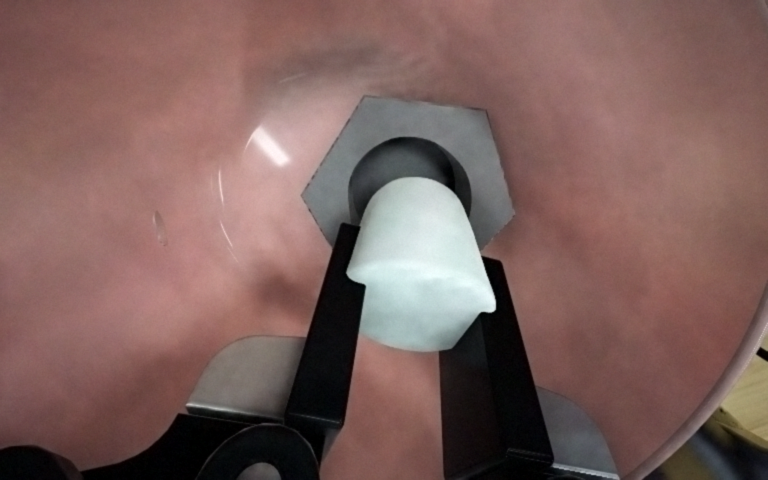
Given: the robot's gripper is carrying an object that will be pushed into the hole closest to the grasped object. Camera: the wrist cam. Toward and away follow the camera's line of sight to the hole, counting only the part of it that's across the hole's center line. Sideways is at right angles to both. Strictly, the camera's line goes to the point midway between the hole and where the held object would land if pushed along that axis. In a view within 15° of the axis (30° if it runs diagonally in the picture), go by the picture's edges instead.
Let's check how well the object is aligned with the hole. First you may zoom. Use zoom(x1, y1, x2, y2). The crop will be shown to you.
zoom(270, 40, 570, 340)
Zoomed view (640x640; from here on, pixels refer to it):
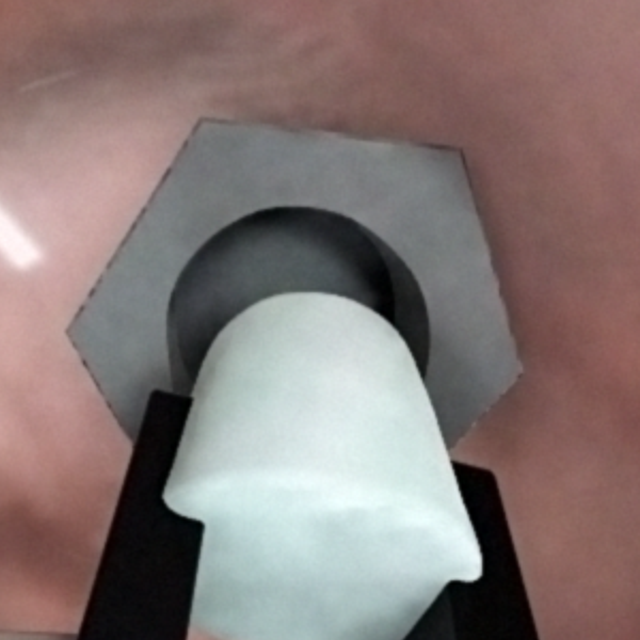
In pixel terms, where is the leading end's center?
(308, 390)
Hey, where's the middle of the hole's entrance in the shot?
(301, 353)
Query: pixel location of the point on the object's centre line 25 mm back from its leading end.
(307, 555)
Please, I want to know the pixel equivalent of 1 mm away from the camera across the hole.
7.4
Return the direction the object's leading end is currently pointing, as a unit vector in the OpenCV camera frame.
[0.08, -0.65, 0.76]
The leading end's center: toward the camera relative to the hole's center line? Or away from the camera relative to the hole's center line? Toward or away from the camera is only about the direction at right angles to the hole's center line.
Away
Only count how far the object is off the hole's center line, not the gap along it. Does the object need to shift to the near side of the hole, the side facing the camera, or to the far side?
near
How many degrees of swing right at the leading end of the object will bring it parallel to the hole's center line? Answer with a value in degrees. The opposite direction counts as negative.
-13.0
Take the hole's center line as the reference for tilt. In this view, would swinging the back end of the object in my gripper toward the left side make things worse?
Yes
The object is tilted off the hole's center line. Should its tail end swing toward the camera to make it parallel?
Yes
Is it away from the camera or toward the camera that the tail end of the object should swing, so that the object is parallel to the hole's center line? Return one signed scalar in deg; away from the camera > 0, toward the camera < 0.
-12.7
